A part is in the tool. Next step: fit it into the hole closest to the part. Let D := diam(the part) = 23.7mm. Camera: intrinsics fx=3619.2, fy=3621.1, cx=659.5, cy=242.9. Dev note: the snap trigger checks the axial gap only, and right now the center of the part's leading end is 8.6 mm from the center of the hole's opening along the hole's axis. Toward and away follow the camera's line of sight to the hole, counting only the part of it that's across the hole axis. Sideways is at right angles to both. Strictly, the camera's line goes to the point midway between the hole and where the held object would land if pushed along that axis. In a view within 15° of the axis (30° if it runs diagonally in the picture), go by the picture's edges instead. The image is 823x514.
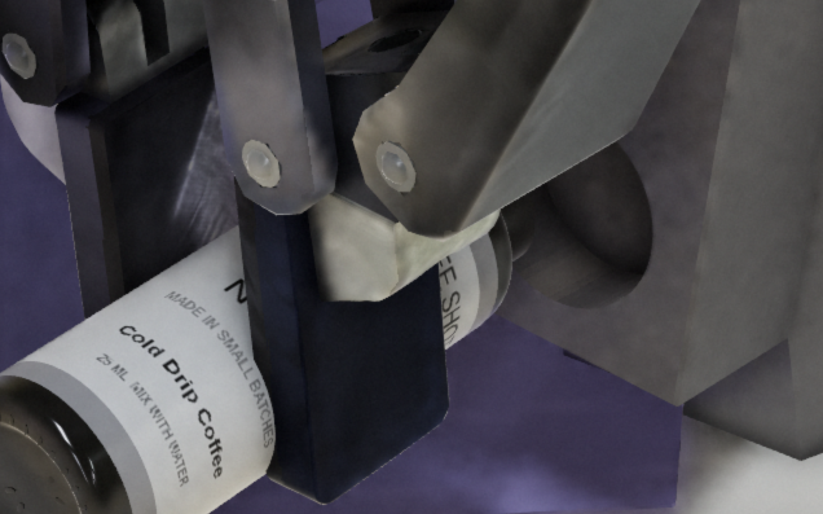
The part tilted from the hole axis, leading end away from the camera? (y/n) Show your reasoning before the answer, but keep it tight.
If it were straight, the part would be seen about 44° from end-on
It's seen about 52° from end-on
Its back end leans 52 - 44 = 8° away from the camera, so its leading end points toward the camera
Answer: No
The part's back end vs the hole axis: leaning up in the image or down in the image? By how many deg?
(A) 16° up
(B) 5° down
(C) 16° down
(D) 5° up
B
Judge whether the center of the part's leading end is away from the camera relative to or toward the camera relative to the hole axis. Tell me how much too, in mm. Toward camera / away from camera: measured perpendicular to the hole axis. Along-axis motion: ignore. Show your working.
Leading end at [480, 197], hole at [565, 207]
Gap along the axis ≈ 8.6 mm
Pushed straight in, it lands at [527, 173]
Its miss has a component of 18.2 px away from the camera
Scale that way ≈ 6.36 px/mm
Offset = 18.2 / 6.36 = 2.9 mm
Answer: Away, 2.9 mm
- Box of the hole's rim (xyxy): [481, 105, 652, 308]
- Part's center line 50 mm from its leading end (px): [165, 404]
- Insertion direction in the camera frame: [0.58, -0.33, 0.74]
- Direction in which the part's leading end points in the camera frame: [0.62, -0.44, 0.65]
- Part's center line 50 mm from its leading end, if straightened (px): [178, 353]
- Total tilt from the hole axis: 8°
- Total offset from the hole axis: 6.2 mm
